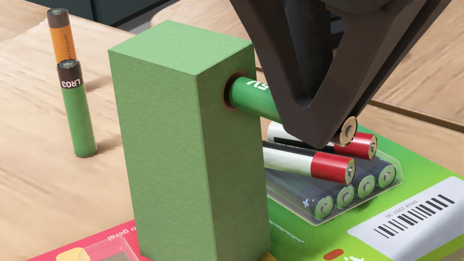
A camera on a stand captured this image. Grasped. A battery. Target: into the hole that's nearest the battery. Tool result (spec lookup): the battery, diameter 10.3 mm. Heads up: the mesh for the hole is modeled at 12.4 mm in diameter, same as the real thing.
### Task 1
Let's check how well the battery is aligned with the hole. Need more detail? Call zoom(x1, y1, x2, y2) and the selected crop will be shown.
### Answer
zoom(200, 30, 300, 130)
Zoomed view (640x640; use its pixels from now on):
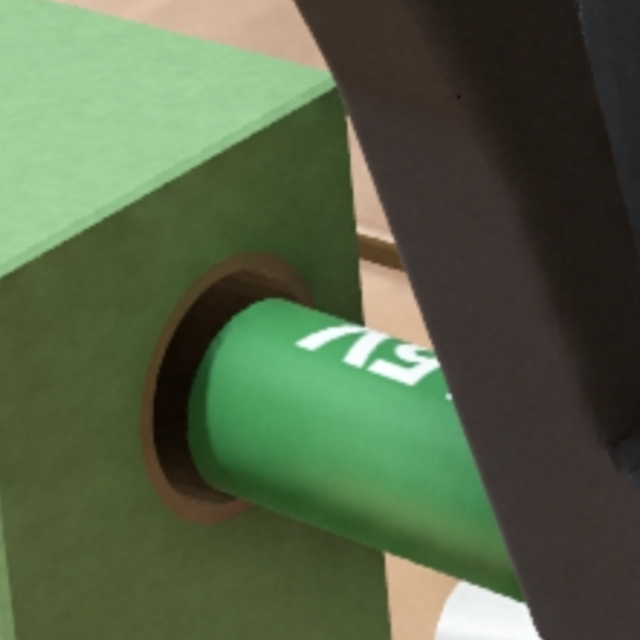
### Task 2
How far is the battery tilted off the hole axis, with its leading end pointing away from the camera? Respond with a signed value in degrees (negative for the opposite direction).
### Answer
-2
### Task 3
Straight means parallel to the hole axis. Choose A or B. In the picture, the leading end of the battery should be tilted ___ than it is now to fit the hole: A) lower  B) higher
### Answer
A
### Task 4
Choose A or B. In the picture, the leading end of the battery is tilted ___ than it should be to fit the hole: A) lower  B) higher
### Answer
B
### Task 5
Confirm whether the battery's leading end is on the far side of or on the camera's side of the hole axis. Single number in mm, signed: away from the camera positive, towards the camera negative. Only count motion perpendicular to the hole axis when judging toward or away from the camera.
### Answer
0.5
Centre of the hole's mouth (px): (232, 387)
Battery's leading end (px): (244, 392)
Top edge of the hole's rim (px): (266, 270)
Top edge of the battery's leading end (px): (277, 296)
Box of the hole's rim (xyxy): [152, 268, 310, 505]
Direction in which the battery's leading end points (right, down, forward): [-0.77, -0.30, 0.56]
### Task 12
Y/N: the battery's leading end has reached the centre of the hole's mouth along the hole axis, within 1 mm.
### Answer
Yes
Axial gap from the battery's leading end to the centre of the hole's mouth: 0.5 mm
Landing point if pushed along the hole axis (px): (237, 390)
